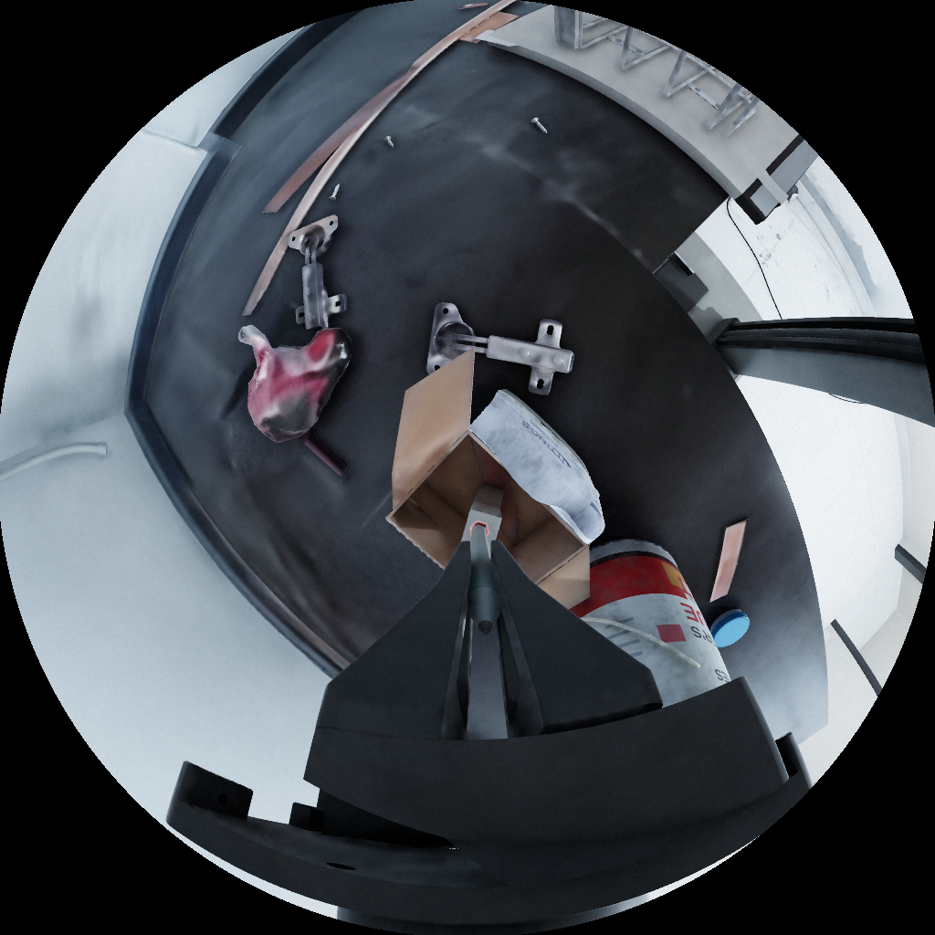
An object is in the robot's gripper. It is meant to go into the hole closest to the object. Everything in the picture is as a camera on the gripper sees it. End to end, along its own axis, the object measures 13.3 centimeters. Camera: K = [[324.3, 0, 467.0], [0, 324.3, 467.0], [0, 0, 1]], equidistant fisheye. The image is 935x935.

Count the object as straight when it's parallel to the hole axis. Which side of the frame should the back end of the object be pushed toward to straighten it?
Left

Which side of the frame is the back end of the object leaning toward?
Right

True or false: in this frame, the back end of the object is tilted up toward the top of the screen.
True

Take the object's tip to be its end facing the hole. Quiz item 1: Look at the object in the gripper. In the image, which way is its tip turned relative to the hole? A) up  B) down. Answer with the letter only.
B

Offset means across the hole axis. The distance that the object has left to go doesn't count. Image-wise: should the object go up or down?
Down

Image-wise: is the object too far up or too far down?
Too far up
